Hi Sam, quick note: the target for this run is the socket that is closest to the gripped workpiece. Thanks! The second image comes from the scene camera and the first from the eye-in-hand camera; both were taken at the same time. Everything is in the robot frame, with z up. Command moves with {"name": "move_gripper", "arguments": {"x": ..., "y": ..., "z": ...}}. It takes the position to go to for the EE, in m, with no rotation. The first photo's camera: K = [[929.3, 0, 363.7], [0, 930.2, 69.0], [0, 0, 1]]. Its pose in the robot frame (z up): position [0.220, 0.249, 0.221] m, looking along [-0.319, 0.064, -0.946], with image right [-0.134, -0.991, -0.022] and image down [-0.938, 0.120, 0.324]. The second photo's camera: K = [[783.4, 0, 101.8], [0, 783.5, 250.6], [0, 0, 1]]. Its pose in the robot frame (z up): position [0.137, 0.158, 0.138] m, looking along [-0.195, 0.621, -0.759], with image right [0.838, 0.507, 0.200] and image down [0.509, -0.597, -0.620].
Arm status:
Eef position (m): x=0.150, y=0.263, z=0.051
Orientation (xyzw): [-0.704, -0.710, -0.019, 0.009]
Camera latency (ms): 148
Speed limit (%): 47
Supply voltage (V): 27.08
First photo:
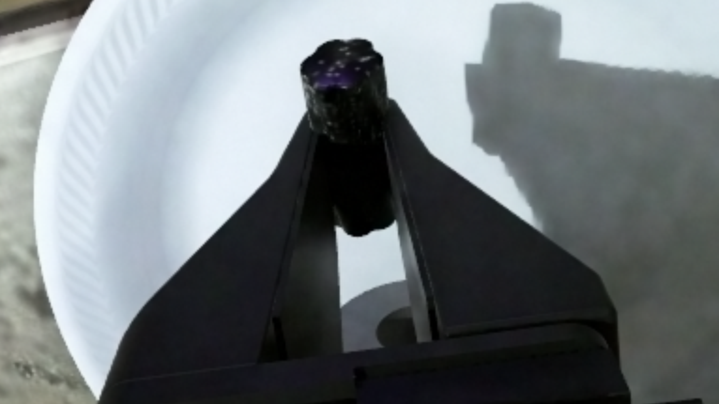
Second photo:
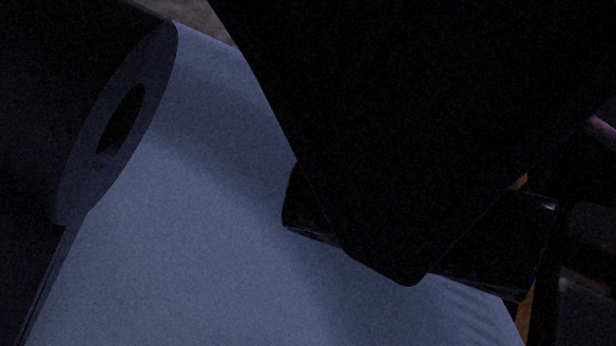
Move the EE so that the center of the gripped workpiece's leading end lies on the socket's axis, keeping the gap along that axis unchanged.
{"name": "move_gripper", "arguments": {"x": 0.150, "y": 0.257, "z": 0.048}}

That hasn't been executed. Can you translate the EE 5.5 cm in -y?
{"name": "move_gripper", "arguments": {"x": 0.150, "y": 0.208, "z": 0.051}}
